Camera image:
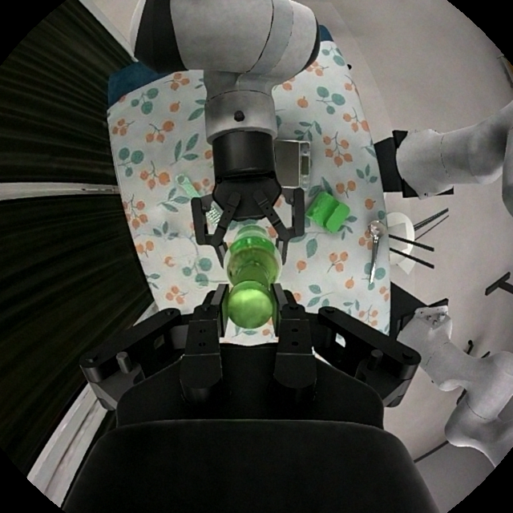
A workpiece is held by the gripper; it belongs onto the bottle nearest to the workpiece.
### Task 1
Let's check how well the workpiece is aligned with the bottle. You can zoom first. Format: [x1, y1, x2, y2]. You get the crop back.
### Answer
[180, 230, 280, 330]
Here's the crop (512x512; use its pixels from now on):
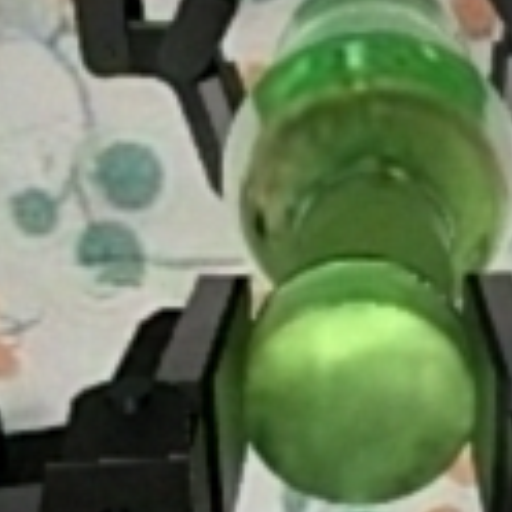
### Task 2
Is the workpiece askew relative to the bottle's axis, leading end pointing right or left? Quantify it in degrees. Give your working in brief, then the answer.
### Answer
Leading end at [358, 354]
10 mm back along its center line: [358, 386]
If it were straight, that would be at [357, 386]
The difference has a component of 1.1 px right
At about 7.75 px/mm, that's 1.1 / 7.75 = 0.1 mm
Its rear end leans asin(0.1 / 10) = 1° that way, so its leading end points left
Final answer: left, 1 degree
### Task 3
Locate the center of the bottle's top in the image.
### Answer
[375, 280]
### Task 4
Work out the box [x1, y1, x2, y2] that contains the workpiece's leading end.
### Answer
[248, 252, 467, 448]
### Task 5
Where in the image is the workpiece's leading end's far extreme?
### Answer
[357, 449]
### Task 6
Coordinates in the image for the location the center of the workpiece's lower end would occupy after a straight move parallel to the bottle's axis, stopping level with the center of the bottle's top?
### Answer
[360, 282]
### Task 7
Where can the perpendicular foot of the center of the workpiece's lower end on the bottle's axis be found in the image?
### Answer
[375, 353]
